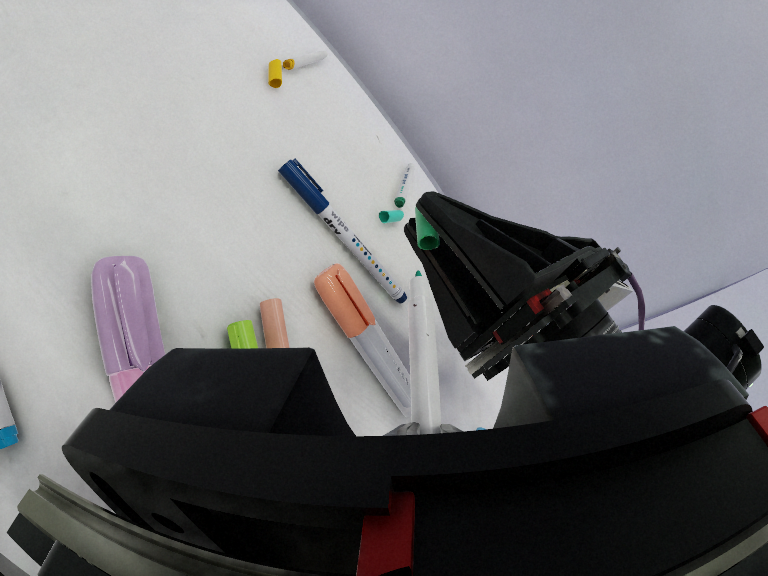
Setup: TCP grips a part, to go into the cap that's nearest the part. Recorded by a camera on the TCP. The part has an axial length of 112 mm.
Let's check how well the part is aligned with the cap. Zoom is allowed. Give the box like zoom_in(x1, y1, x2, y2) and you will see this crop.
zoom_in(340, 180, 470, 310)
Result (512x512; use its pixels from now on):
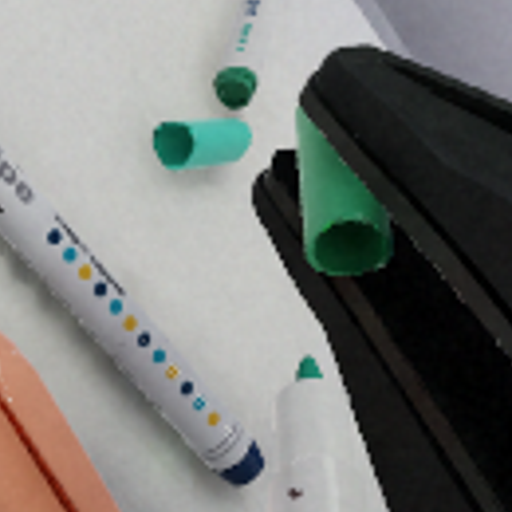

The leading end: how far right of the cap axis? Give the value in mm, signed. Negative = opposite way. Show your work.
Leading end at [307, 356], cap at [349, 247]
Gap along the axis ≈ 20.8 mm
Pushed straight in, it lands at [298, 241]
Its miss has a component of 50.1 px left
Scale that way ≈ 7.31 px/mm
Offset = 50.1 / 7.31 = 6.9 mm
So: -6.9

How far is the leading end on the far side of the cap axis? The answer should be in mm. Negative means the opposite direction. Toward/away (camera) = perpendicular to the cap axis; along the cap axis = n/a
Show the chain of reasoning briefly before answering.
Leading end at [307, 356], cap at [349, 247]
Gap along the axis ≈ 20.8 mm
Pushed straight in, it lands at [298, 241]
Its miss has a component of 10.7 px toward the camera
Scale that way ≈ 5.23 px/mm
Offset = 10.7 / 5.23 = 2.0 mm
So: -2.0

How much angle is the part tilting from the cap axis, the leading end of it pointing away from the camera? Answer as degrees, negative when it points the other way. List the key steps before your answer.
If it were straight, the part would be seen about 49° from end-on
It's seen about 55° from end-on
Its rear end leans 55 - 49 = 6° away from the camera, so its leading end points toward the camera
So: -6
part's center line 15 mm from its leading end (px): [314, 458]
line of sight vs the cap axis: 44 deg
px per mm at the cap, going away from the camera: 5.2
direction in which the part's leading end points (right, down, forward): [0.00, -0.84, 0.54]
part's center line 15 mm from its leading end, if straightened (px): [314, 451]
